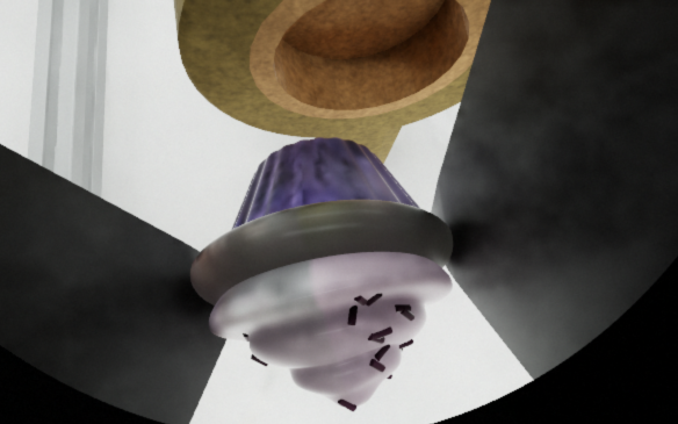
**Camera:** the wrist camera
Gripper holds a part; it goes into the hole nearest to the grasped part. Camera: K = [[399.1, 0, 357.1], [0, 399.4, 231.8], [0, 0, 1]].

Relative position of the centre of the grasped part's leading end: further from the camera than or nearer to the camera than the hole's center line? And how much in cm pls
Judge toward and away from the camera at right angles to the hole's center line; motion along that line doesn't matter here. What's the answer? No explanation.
Further, 1.10 cm

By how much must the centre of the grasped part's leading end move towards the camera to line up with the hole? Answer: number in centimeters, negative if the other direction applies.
1.10

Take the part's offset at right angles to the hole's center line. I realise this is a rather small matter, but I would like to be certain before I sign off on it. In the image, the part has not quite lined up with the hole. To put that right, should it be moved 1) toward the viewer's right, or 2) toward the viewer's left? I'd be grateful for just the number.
1

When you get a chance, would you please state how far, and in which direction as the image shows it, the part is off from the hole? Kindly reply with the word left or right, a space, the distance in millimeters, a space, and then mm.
left 16.9 mm

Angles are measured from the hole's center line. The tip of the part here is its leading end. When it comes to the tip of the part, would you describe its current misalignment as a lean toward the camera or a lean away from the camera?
Away

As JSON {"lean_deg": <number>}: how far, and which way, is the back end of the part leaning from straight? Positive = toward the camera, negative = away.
{"lean_deg": 11.1}

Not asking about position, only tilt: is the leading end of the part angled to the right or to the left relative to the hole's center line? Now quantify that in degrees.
Left, 1.1°

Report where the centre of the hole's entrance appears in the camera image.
(371,61)

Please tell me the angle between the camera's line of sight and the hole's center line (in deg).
57.4°

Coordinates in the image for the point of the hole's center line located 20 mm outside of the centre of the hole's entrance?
(388,144)

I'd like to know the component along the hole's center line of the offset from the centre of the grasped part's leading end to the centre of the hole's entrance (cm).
1.89 cm

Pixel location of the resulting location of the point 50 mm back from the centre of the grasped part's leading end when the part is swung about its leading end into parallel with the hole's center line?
(352,386)

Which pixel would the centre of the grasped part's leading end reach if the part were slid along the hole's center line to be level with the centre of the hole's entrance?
(305,99)

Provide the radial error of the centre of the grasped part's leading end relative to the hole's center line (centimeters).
2.02 cm
